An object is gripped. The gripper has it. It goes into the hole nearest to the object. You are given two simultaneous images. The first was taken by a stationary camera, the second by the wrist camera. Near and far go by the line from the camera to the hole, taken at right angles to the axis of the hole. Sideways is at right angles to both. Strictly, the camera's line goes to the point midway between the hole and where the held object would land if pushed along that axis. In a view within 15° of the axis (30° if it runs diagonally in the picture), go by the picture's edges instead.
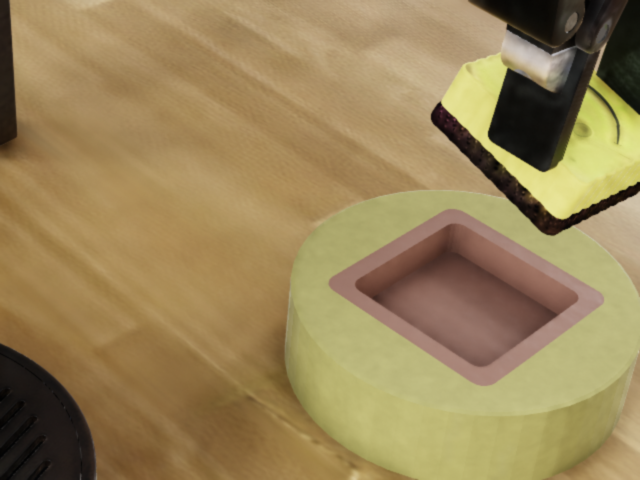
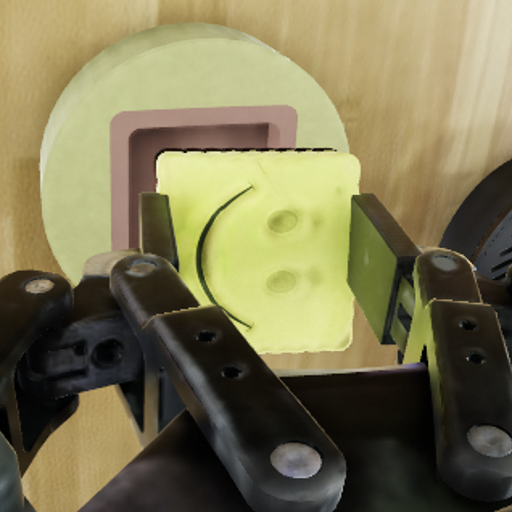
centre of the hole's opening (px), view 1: (467,290)
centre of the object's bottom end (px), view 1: (535,155)
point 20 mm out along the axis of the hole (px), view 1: (476,241)
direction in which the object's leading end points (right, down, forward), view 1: [-0.39, 0.66, 0.64]
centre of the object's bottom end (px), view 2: (247,242)
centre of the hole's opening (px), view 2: (203,198)
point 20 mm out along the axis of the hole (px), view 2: (217,222)
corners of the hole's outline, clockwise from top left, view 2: (127,128), (281,122), (269,258), (128,270)
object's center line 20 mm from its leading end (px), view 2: (259,257)
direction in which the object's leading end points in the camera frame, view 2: [0.00, -0.12, 0.99]
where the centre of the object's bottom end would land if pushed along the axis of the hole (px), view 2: (198,163)
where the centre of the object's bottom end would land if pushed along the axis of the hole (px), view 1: (504,307)
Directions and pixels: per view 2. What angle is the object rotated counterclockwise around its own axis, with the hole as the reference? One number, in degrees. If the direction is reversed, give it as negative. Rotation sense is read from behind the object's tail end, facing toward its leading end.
-1
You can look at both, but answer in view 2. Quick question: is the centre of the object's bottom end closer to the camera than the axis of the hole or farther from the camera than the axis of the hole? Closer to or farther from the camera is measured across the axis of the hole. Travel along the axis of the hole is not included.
closer
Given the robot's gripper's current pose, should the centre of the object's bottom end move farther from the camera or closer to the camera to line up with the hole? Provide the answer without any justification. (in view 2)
farther
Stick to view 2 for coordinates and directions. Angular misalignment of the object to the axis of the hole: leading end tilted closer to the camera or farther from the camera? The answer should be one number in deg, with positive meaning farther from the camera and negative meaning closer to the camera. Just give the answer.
19
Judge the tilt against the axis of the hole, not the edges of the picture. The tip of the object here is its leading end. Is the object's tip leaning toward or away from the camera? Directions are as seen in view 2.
It's leaning away from the camera.
